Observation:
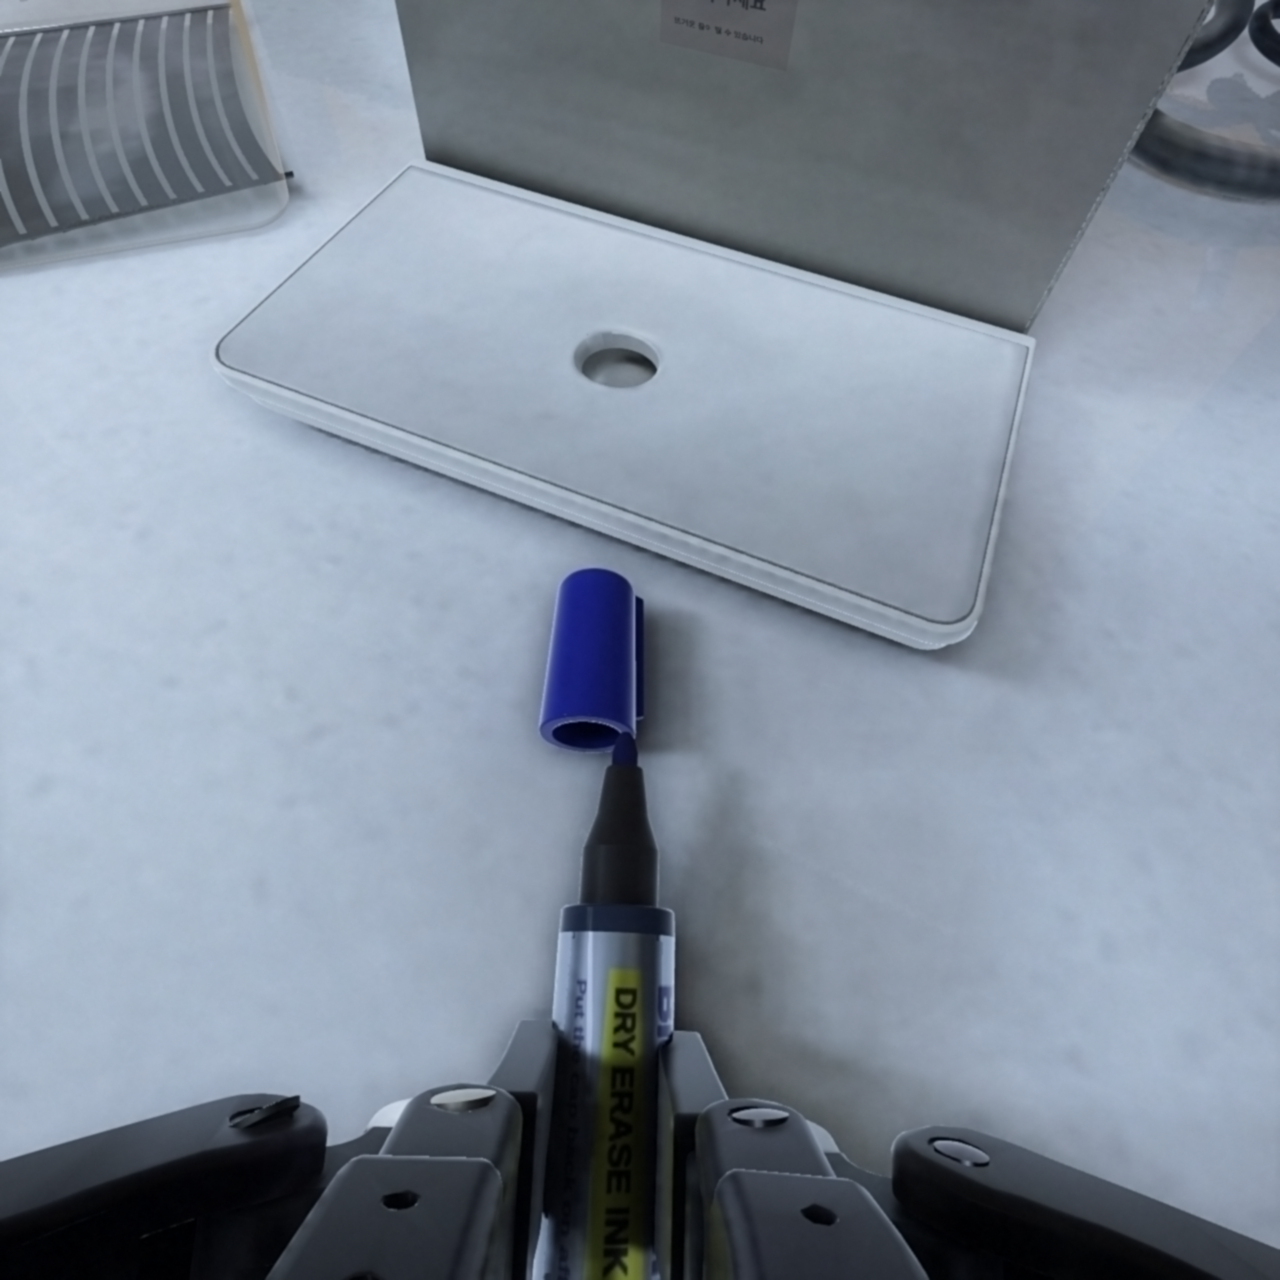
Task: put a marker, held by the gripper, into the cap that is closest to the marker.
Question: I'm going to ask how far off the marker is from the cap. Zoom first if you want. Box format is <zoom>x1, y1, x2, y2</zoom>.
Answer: <zoom>500, 580, 790, 870</zoom>
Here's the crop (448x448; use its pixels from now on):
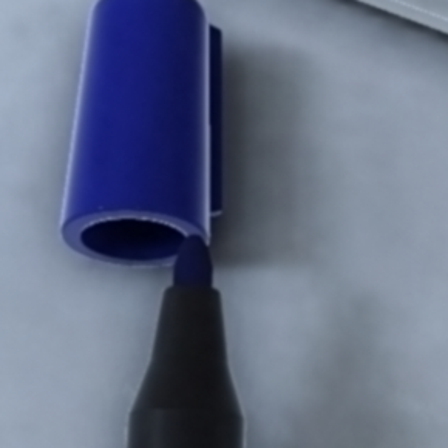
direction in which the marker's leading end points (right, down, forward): [0.04, -0.91, 0.42]
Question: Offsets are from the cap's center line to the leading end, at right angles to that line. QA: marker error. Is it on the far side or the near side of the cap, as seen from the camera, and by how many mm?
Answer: Near side, 9.4 mm
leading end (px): (194, 233)
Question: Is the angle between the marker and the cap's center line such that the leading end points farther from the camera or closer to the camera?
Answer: closer
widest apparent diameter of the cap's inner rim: 109 px
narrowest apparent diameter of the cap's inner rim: 42 px
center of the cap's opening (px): (134, 239)
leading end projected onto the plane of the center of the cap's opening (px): (195, 211)
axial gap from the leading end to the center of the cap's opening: 2.8 mm
